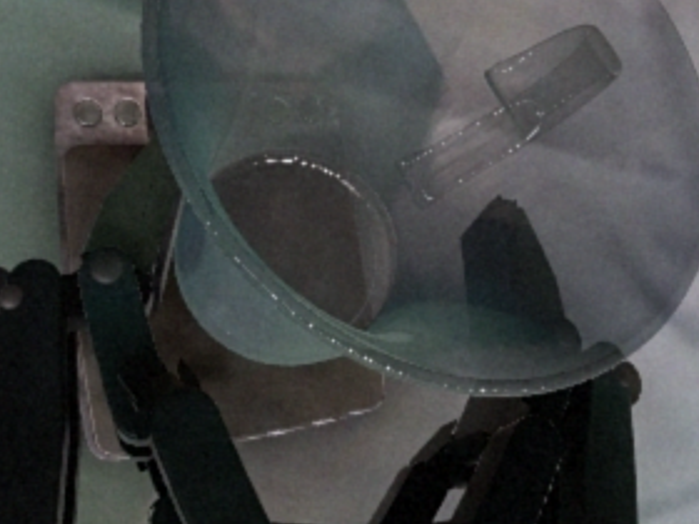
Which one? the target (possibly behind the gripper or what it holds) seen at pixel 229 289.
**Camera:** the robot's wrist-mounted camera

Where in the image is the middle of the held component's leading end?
(285, 256)
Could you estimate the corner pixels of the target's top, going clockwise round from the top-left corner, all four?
(61, 143), (342, 134), (388, 404), (96, 461)
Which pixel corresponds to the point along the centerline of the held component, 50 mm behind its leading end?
(331, 210)
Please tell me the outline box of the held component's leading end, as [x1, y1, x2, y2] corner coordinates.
[173, 155, 388, 365]
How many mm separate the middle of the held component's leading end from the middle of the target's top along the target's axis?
Can't tell exactly at this size: probably 0 to 17 mm. A closer look would help.
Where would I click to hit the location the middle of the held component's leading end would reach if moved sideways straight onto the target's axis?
(237, 289)
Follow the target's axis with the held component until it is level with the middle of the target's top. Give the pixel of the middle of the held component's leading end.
(274, 258)
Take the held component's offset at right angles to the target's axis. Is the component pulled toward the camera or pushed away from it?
pushed
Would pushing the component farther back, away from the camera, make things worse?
Yes
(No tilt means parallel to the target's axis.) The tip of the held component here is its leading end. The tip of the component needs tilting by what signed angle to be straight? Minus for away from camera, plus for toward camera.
+6°
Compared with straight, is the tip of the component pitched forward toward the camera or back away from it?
The tip is pitched back away from the camera.
